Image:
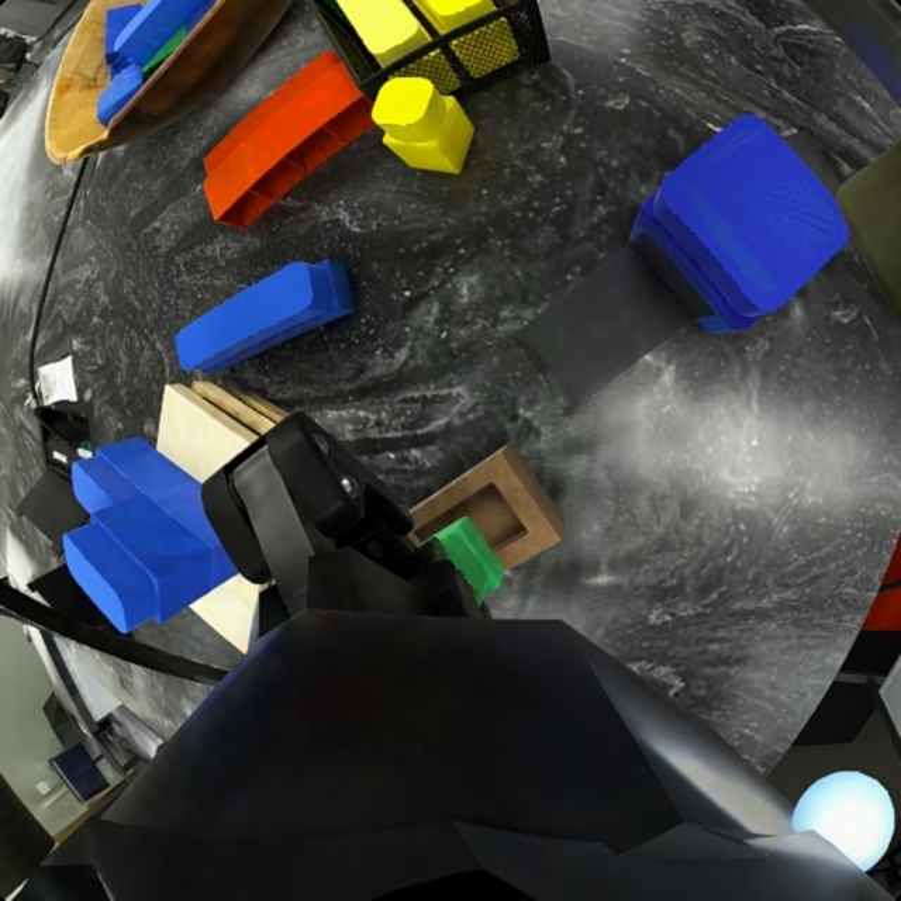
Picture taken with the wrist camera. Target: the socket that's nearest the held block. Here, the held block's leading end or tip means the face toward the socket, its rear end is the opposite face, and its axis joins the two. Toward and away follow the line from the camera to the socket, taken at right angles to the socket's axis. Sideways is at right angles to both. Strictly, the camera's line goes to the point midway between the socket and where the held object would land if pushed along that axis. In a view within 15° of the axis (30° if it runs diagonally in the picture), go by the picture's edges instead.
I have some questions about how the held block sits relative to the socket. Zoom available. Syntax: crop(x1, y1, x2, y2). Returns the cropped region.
crop(300, 440, 550, 690)
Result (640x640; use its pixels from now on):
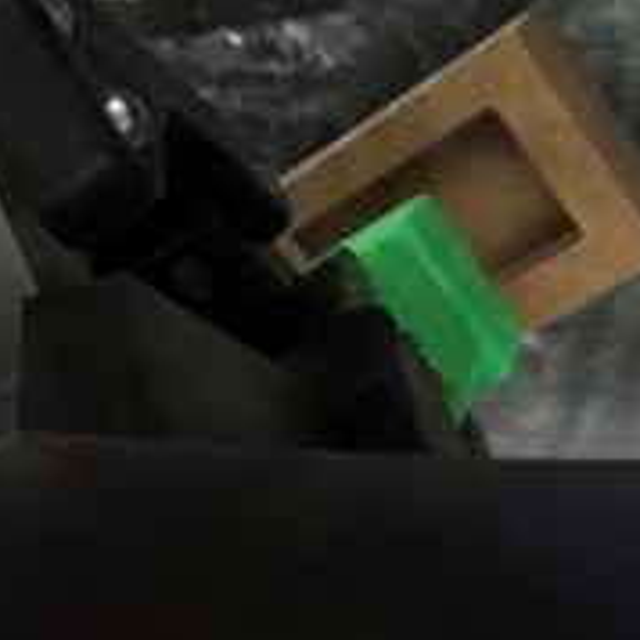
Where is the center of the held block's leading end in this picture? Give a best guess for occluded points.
(338, 343)
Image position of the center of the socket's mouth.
(412, 248)
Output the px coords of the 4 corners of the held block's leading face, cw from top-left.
(169, 349), (426, 190), (525, 330), (262, 473)
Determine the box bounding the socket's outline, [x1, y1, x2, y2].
[257, 103, 585, 372]
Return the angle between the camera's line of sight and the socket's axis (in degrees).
29°
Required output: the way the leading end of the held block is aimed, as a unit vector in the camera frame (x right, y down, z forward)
[0.22, -0.15, 0.96]
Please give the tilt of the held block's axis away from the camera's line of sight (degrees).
29°
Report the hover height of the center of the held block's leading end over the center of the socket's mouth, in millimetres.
28.8 mm
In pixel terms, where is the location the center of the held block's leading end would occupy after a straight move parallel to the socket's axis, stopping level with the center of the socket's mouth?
(386, 280)
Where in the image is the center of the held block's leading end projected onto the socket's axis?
(367, 309)
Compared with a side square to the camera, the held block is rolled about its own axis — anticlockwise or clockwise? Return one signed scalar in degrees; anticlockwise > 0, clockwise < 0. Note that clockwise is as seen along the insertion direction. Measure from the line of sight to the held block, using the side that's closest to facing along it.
-24
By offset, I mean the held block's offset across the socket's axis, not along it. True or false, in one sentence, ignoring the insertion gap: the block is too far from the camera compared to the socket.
True, it is too far from the camera.
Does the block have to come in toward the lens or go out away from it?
in
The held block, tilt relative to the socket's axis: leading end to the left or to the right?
Left
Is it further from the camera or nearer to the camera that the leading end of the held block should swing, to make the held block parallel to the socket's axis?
Nearer
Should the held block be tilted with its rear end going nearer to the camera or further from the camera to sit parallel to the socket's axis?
Further
